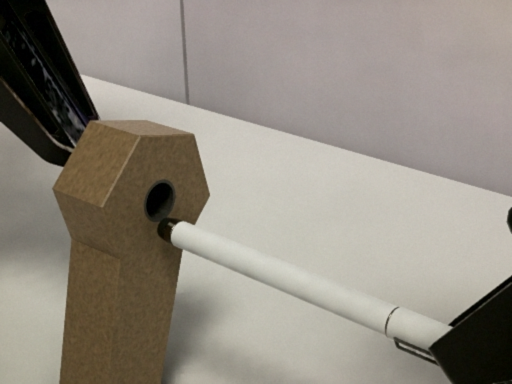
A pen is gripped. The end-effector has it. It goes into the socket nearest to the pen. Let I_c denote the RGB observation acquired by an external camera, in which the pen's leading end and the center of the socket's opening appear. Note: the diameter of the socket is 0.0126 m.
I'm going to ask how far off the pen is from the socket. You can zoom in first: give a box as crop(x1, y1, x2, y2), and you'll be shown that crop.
crop(100, 160, 240, 300)
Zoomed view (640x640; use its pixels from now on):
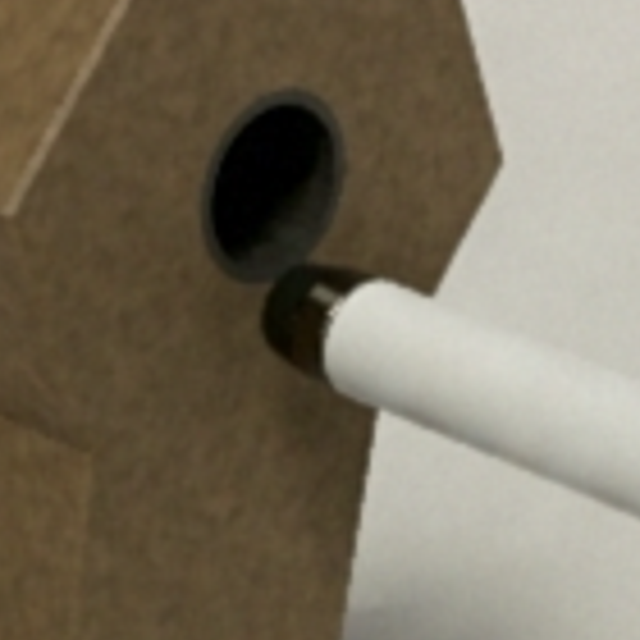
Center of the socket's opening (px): x=274, y=187
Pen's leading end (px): x=278, y=301
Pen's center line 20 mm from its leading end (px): x=478, y=384
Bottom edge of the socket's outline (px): x=243, y=268
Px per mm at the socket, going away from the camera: 9.2
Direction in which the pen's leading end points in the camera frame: [-0.76, -0.27, 0.60]
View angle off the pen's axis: 48.5°
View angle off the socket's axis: 48.3°
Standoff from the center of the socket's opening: 3.4 mm
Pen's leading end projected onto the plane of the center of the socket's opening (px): x=246, y=289
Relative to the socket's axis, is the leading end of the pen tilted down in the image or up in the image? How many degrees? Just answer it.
1.2° up
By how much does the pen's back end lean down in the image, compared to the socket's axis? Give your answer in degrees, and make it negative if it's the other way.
1.2
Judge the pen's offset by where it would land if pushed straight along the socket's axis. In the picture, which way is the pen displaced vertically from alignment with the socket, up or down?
Down
